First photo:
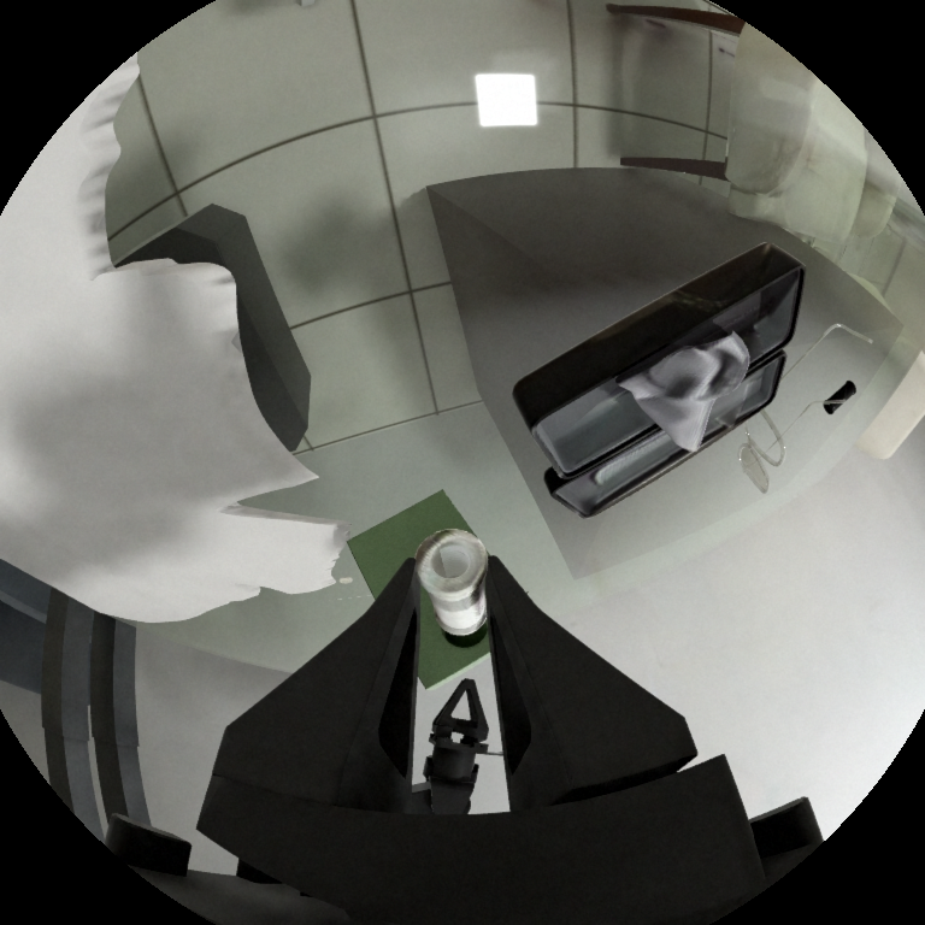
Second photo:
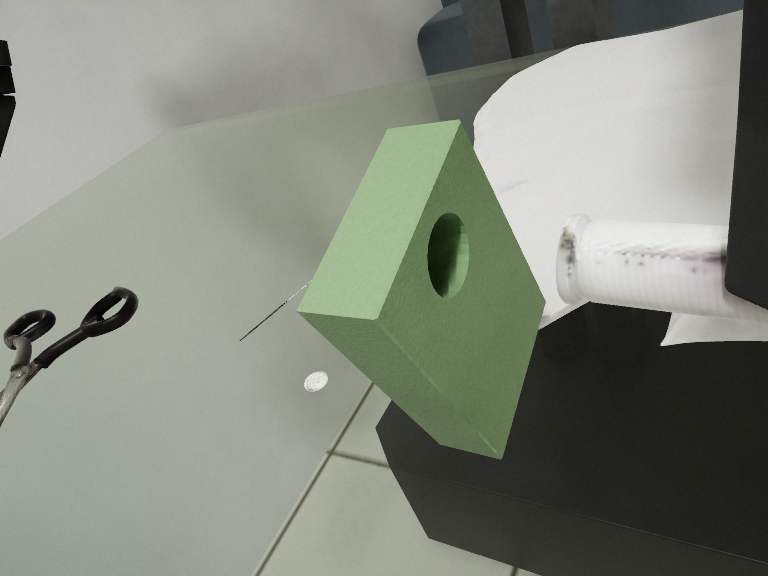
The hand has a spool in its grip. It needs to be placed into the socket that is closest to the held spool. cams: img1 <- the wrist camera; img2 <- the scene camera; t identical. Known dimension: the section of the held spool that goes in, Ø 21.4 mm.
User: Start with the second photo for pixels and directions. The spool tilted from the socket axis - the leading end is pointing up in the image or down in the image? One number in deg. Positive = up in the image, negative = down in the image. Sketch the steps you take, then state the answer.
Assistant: Leading end at (568, 258)
30 mm back along its center line: (713, 270)
If it were straight, that would be at (714, 262)
The difference has a component of 7.5 px down in the image
At about 4.82 px/mm, that's 7.5 / 4.82 = 1.6 mm
Its tail end leans asin(1.6 / 30) = 3° that way, so its leading end points up in the image
Final answer: 3

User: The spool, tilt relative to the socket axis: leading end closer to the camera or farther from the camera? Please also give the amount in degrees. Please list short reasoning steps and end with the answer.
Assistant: Leading end at (568, 258)
30 mm back along its center line: (713, 270)
If it were straight, that would be at (714, 262)
The difference has a component of 0.5 px farther from the camera
At about 0.48 px/mm, that's 0.5 / 0.48 = 1.0 mm
Its tail end leans asin(1.0 / 30) = 2° that way, so its leading end points closer to the camera
Final answer: 2° closer

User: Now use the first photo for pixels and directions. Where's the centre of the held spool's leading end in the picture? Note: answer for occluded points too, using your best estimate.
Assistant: (461, 610)

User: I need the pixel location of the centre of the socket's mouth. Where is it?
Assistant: (464, 624)

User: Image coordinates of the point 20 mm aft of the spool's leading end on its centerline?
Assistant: (457, 594)

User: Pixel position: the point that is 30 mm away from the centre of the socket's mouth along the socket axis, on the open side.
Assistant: (460, 611)

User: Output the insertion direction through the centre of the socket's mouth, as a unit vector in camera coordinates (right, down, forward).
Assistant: [0.06, 0.60, 0.80]

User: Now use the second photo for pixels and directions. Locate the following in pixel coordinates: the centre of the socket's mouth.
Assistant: (449, 255)

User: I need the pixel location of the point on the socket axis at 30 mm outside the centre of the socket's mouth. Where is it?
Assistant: (559, 258)

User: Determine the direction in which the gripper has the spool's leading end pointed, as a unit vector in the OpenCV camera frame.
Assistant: [-0.83, -0.11, 0.54]

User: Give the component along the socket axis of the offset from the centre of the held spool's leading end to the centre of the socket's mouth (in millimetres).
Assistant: 32.4

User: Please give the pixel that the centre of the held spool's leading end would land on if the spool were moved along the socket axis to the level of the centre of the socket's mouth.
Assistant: (448, 255)

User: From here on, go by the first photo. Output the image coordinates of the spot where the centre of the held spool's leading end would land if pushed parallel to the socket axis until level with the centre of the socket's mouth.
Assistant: (465, 625)
